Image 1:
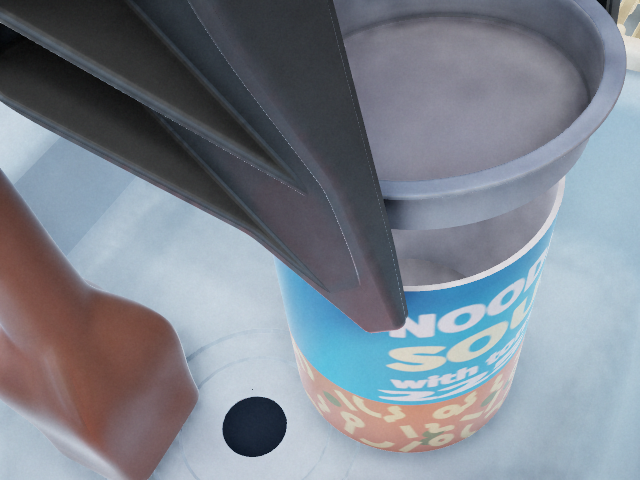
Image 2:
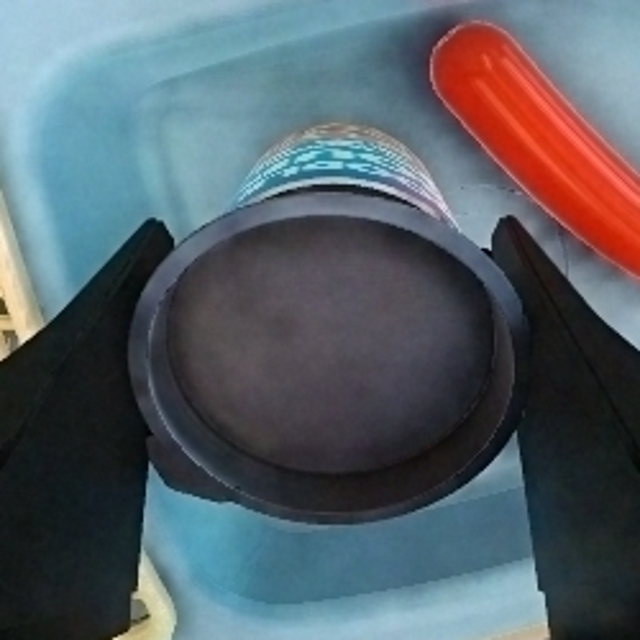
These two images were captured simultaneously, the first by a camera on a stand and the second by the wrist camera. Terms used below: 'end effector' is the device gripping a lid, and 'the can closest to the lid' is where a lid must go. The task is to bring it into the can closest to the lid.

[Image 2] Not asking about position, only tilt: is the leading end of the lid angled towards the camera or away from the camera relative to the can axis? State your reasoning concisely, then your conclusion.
Leading end at [331, 348]
10 mm back along its center line: [329, 380]
If it were straight, that would be at [330, 374]
The difference has a component of 6.3 px away from the camera
At about 5.31 px/mm, that's 6.3 / 5.31 = 1.2 mm
Its tail end leans asin(1.2 / 10) = 7° that way, so its leading end points towards the camera
Answer: Towards
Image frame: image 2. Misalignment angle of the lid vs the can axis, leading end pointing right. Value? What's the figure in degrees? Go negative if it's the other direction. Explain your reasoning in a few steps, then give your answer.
Leading end at [331, 348]
10 mm back along its center line: [329, 380]
If it were straight, that would be at [330, 374]
The difference has a component of 0.0 px right
At about 6.2 px/mm, that's 0.0 / 6.2 = 0.0 mm
Its tail end leans asin(0.0 / 10) = 0° that way
Answer: 0
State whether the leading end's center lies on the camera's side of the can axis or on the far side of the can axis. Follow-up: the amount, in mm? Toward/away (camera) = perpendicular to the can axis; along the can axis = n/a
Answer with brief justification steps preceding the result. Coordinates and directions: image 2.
Image 2: leading end at [331, 348], can at [335, 328]
Image 1: leading end at [424, 110], can at [407, 163]
Let g be the gap along the axis, d the offset away from image 2's camera, and s the offset to the right in image 2
s ≈ -0.7 mm
In image 2 it looks 3.5 mm out along the axis: 0.41 g + 0.91 d + 0.01 s = 3.5
In image 1 it looks 9.7 mm out along the axis: 0.67 g + 0.48 d - 0.57 s = 9.7
Solving: g = 16.4 mm, d = -3.5 mm
Answer: 3.5 mm to the camera's side
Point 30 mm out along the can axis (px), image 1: [409, 44]
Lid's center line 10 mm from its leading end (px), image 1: [421, 65]
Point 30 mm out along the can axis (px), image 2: [333, 403]
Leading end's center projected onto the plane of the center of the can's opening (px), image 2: [332, 313]
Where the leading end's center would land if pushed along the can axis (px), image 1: [422, 169]
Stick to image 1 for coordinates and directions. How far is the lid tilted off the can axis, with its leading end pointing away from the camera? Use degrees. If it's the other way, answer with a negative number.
-4
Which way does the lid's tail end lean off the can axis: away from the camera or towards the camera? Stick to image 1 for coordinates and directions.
Away
